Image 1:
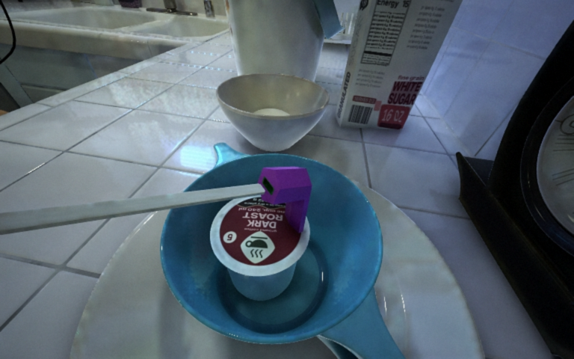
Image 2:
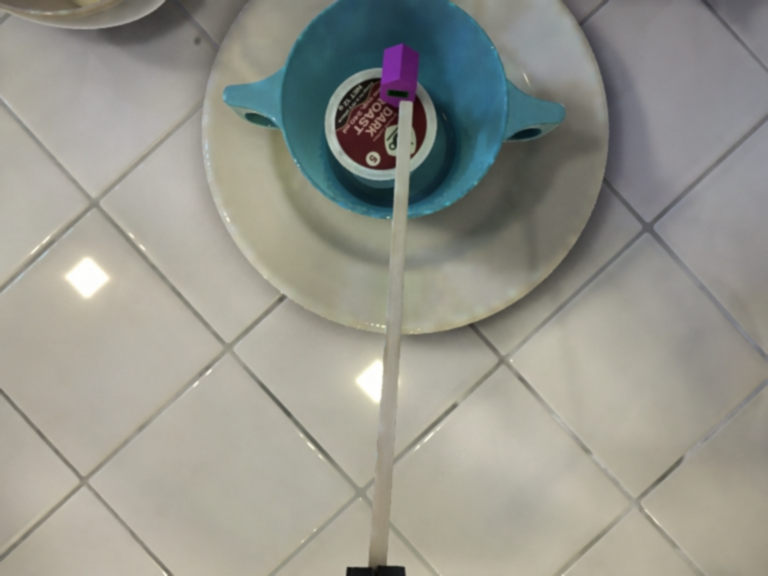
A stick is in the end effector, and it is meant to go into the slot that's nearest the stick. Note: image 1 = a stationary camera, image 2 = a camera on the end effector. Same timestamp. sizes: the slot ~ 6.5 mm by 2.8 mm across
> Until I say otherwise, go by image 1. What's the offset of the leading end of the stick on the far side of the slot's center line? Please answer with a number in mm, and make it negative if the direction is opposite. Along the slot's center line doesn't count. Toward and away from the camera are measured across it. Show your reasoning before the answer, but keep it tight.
Image 1: leading end at (262, 188), slot at (267, 185)
Image 2: leading end at (406, 102), slot at (397, 93)
Let g be the gap along the axis, d the offset away from image 1's camera, and s the offset downward in image 1
s ≈ 0.9 mm
In image 1 it looks 2.0 mm out along the axis: 0.83 g + 0.56 d = 2.0
In image 2 it looks 3.3 mm across the axis (right is positive): -0.75 d + 0.66 s = 3.3
Solving: g = 4.8 mm, d = -3.6 mm
Answer: -3.6
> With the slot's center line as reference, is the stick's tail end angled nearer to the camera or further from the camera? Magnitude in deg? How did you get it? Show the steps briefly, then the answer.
If it were straight, the stick would be seen about 57° from end-on
It's seen about 57° from end-on
Its tail end leans 57 - 57 = 0°
Answer: 0 degrees
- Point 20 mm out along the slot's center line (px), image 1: (216, 190)
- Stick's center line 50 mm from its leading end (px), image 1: (59, 214)
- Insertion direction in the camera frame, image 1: [0.77, -0.06, 0.63]
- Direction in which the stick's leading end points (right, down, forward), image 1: [0.77, -0.08, 0.63]
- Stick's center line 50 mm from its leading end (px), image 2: (398, 225)
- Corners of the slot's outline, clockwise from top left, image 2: (389, 90), (407, 92), (406, 97), (388, 95)
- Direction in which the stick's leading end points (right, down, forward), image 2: [0.07, -0.95, 0.32]
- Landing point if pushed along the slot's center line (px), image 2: (407, 91)
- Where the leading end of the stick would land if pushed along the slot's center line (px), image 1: (273, 187)
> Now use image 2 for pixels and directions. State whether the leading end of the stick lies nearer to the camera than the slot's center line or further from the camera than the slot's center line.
Nearer
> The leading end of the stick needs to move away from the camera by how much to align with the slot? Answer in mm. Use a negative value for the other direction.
1.7
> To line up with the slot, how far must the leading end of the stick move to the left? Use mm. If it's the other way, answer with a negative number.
3.4
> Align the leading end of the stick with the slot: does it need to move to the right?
No
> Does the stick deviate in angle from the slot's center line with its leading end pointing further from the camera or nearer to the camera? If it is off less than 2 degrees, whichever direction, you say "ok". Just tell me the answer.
ok
